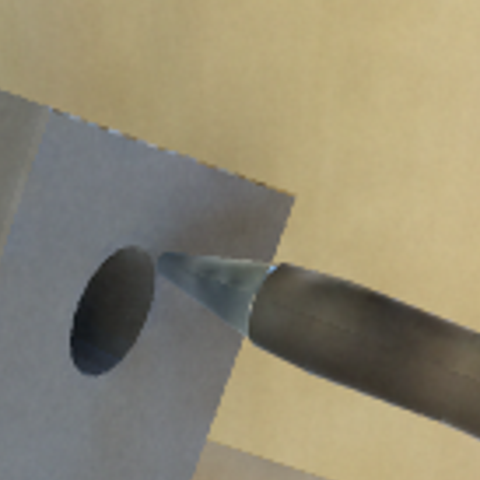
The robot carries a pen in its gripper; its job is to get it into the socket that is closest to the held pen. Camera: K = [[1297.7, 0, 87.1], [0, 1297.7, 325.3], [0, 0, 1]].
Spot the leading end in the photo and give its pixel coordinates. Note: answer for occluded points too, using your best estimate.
(161, 262)
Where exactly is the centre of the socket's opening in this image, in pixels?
(114, 311)
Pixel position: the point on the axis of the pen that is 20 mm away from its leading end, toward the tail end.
(330, 326)
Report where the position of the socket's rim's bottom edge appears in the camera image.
(86, 376)
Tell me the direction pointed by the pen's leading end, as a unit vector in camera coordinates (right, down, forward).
[-0.83, -0.35, 0.43]
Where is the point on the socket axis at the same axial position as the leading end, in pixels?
(129, 318)
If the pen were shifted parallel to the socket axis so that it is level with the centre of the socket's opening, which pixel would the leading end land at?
(145, 255)
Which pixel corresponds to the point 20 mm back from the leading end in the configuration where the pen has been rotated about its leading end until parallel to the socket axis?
(323, 328)
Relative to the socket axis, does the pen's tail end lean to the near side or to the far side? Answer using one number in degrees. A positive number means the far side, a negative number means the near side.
5
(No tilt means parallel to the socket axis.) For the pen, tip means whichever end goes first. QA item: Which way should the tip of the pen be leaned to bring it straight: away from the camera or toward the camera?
The tip should be leaned 5° away from the camera.
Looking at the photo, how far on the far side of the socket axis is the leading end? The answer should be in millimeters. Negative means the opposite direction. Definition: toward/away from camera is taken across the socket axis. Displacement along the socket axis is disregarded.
1.6
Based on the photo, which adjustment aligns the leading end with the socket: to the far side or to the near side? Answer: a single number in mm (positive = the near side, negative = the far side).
1.6
